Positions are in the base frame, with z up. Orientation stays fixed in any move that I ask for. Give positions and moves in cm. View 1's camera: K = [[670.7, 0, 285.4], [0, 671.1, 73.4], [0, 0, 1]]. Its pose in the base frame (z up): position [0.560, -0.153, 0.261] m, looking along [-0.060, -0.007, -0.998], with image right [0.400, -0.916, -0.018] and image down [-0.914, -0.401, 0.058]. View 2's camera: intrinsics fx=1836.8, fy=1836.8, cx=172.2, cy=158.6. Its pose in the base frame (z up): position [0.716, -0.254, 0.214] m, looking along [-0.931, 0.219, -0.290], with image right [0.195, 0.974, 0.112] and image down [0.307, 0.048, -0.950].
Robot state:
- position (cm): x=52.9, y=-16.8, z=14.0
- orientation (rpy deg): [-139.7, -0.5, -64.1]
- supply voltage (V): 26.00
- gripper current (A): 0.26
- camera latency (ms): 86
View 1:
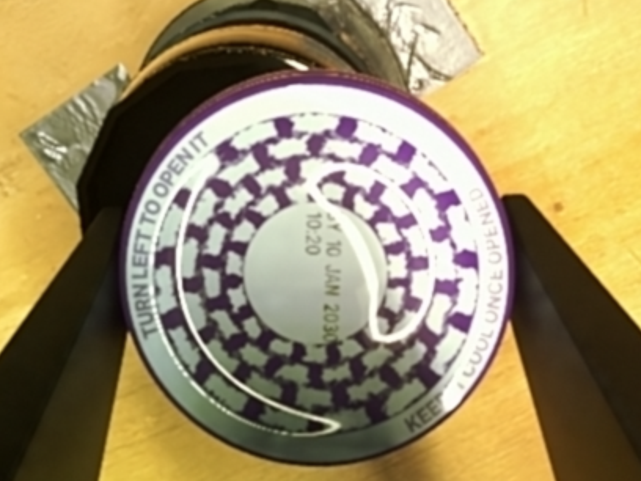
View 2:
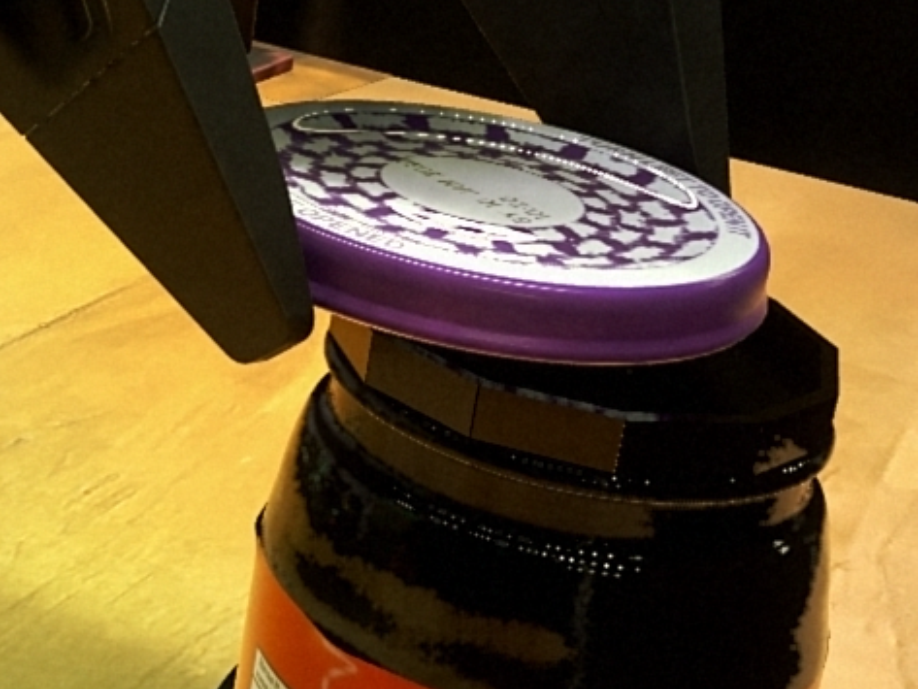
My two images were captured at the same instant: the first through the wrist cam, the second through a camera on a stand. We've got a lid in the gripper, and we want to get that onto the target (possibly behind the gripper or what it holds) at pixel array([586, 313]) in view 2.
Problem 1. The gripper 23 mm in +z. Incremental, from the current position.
x=0.0, y=0.0, z=2.3
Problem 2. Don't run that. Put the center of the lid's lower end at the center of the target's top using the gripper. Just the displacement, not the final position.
x=0.0, y=1.6, z=-0.8
